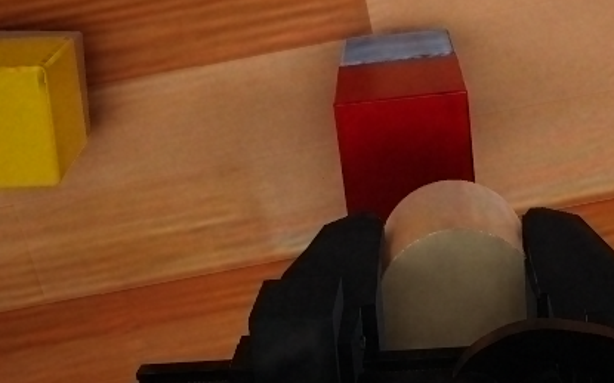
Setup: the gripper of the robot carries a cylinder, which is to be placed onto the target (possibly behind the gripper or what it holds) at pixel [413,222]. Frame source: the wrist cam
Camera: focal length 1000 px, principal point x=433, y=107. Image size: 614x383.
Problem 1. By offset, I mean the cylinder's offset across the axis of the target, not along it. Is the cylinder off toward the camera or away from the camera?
toward the camera

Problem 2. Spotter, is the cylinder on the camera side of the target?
Yes

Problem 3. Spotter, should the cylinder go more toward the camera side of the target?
No

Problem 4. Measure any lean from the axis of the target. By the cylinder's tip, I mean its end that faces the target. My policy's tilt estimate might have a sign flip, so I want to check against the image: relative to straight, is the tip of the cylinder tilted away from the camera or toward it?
The tip is tilted away from the camera.

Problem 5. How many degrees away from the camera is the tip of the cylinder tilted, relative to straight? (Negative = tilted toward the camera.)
5°

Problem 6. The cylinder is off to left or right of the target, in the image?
Right

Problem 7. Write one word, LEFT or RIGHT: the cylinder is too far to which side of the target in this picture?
RIGHT
